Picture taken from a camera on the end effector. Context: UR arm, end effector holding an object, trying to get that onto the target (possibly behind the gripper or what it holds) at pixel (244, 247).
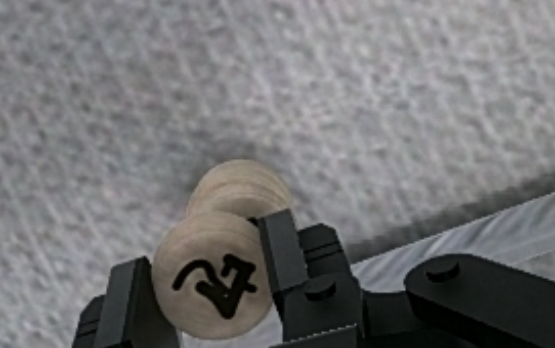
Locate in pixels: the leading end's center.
[214, 262]
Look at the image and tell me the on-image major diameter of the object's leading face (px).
117
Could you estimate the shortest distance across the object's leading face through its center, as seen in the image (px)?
105
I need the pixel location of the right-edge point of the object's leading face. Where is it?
[272, 261]
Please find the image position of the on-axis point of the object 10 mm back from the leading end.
[215, 286]
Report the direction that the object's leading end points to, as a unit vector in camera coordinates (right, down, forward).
[-0.01, -0.26, 0.97]
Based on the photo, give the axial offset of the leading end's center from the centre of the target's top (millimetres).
16.3
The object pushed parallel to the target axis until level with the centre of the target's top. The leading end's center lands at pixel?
[215, 235]
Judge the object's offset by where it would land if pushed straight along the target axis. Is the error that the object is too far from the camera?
No
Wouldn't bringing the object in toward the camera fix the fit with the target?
No
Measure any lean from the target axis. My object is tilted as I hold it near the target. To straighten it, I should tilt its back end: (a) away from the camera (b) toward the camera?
b
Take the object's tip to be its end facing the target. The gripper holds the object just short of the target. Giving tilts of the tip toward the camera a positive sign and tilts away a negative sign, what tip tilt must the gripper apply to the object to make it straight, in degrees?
-7°
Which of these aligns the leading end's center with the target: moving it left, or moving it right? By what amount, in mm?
6.4 mm right
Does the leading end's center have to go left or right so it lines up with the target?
right
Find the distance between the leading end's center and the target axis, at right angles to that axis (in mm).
6.9
